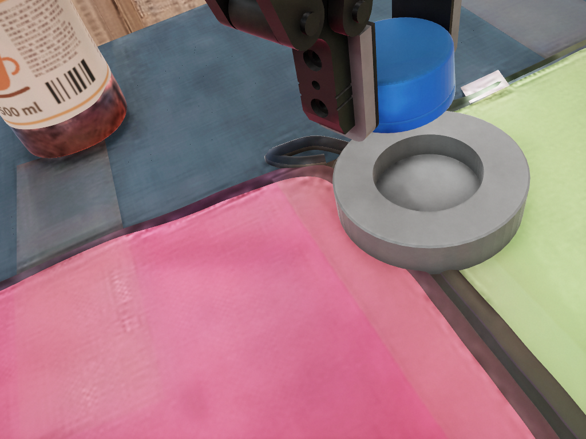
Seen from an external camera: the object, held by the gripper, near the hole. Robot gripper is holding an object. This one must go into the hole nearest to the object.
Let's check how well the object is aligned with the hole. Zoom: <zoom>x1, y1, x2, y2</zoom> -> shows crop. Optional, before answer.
<zoom>270, 0, 550, 280</zoom>
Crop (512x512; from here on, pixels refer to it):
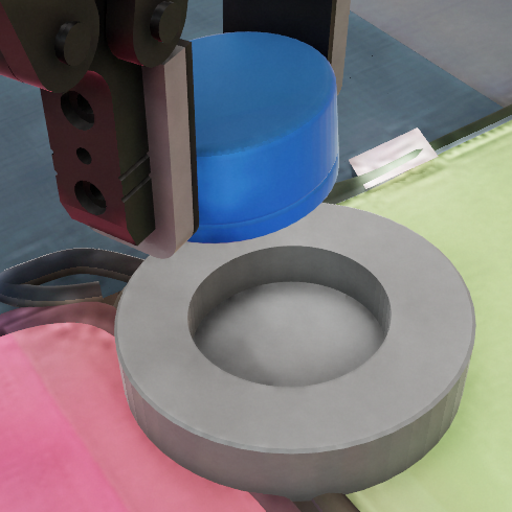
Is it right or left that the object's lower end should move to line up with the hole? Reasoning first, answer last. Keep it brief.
Leading end at (225, 178), hole at (287, 311)
Gap along the axis ≈ 41.4 mm
Pushed straight in, it lands at (233, 331)
Its miss has a component of 54.2 px left
Scale that way ≈ 4.68 px/mm
Offset = 54.2 / 4.68 = 11.6 mm
So: Right
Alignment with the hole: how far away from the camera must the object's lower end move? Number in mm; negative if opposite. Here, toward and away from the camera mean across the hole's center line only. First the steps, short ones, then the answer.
Leading end at (225, 178), hole at (287, 311)
Gap along the axis ≈ 41.4 mm
Pushed straight in, it lands at (233, 331)
Its miss has a component of 17.4 px towards the camera
Scale that way ≈ 3.28 px/mm
Offset = 17.4 / 3.28 = 5.3 mm
So: 5.3
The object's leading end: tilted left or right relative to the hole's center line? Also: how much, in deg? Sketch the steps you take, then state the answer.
Leading end at (225, 178)
10 mm back along its center line: (221, 132)
If it were straight, that would be at (223, 133)
The difference has a component of 2.0 px left
At about 5.71 px/mm, that's 2.0 / 5.71 = 0.4 mm
Its tail end leans asin(0.4 / 10) = 2° that way, so its leading end points right
So: Right, 2°
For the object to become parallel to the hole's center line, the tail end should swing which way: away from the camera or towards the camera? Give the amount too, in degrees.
Towards, 2°
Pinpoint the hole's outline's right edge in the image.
(391, 307)
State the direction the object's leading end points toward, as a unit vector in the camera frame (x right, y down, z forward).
[0.22, 0.67, 0.71]
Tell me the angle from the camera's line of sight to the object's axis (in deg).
55°
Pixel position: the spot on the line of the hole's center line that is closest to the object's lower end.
(288, 156)
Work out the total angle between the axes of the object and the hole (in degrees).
3°
